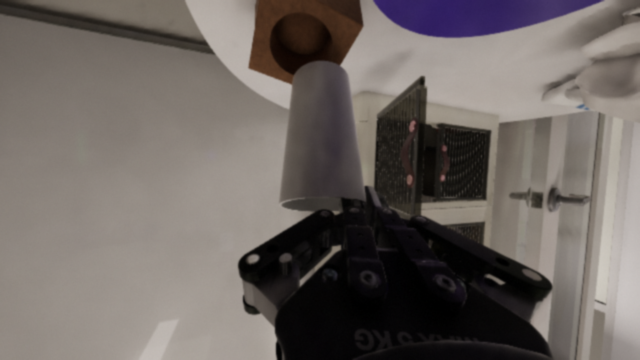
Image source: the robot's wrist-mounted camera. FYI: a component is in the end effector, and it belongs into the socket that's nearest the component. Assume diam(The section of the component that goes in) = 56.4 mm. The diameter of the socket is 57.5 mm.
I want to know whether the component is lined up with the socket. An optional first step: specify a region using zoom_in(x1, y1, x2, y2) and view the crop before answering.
zoom_in(130, 0, 480, 350)
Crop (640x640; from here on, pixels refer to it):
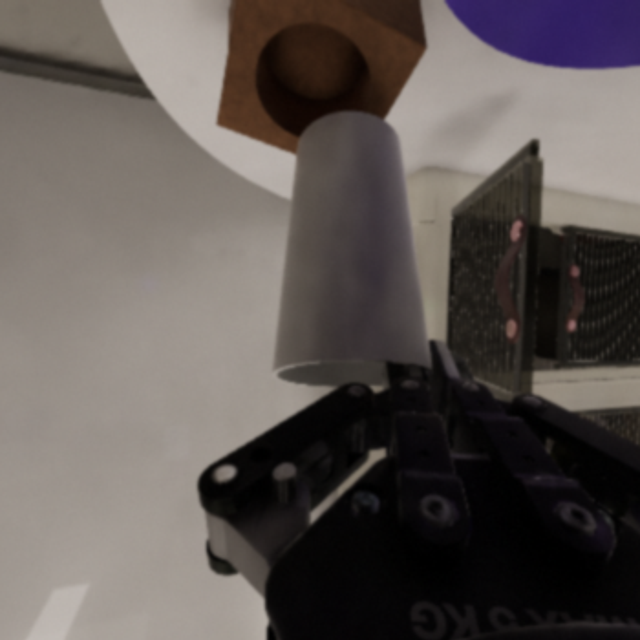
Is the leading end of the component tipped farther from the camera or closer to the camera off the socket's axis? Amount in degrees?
Closer, 8 deg
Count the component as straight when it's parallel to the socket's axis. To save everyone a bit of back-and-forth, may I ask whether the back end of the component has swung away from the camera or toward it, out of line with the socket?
Away
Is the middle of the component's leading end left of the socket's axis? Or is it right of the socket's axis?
Right
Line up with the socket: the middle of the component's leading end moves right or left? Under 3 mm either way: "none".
Left
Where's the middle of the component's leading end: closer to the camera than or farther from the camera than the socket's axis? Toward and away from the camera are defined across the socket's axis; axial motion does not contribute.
Farther
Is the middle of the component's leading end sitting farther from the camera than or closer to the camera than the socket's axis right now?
Farther
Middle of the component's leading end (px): (349, 154)
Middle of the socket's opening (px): (313, 89)
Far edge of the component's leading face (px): (345, 188)
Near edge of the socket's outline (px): (313, 22)
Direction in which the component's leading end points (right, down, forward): [-0.01, -0.96, 0.29]
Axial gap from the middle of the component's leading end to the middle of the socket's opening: 29 mm
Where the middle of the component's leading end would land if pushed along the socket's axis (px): (349, 116)
